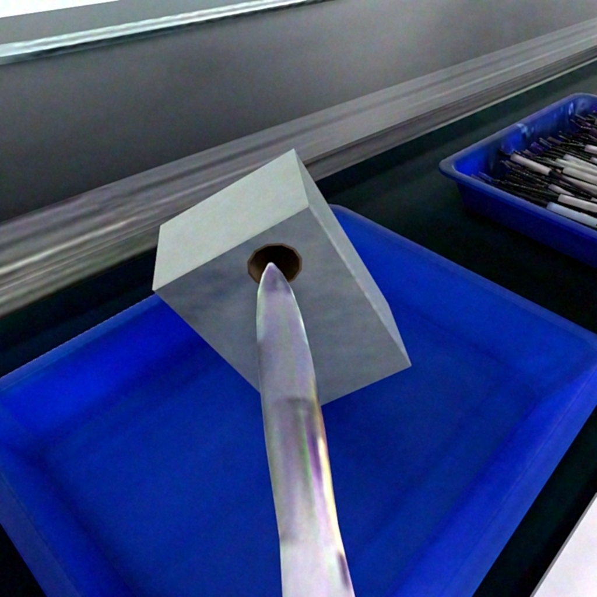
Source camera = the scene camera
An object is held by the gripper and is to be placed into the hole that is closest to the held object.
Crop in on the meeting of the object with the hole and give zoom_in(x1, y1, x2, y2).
zoom_in(170, 220, 390, 440)
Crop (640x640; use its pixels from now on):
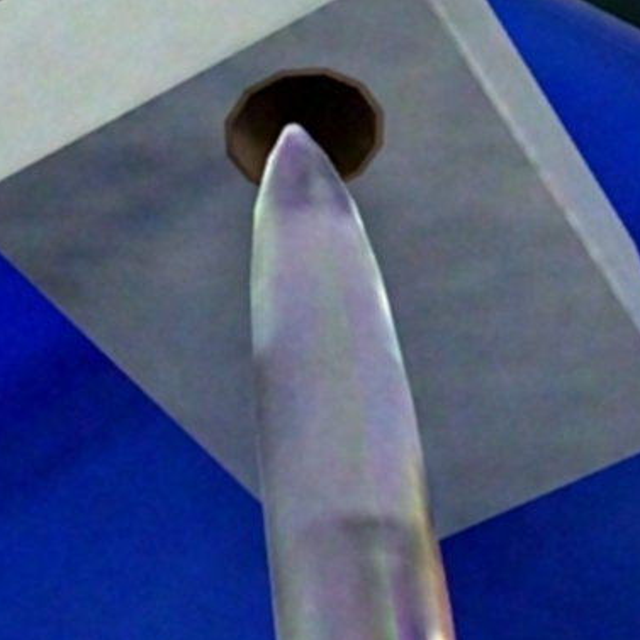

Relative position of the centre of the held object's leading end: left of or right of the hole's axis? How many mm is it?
Left, 1.3 mm

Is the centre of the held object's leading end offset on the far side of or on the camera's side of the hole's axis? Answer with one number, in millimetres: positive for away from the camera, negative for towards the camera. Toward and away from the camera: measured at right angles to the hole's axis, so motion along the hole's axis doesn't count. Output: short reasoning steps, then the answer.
Leading end at (293, 131), hole at (304, 133)
Gap along the axis ≈ 3.1 mm
Pushed straight in, it lands at (290, 114)
Its miss has a component of 20.6 px towards the camera
Scale that way ≈ 6.99 px/mm
Offset = 20.6 / 6.99 = 2.9 mm
=> -2.9

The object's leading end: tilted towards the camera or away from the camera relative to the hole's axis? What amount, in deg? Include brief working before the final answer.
Leading end at (293, 131)
50 mm back along its center line: (342, 473)
If it were straight, that would be at (343, 481)
The difference has a component of 8.1 px towards the camera
At about 7.36 px/mm, that's 8.1 / 7.36 = 1.1 mm
Its tail end leans asin(1.1 / 50) = 1° that way, so its leading end points away from the camera
=> Away, 1 degree

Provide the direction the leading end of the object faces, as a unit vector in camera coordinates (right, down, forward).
[-0.12, -0.64, 0.76]
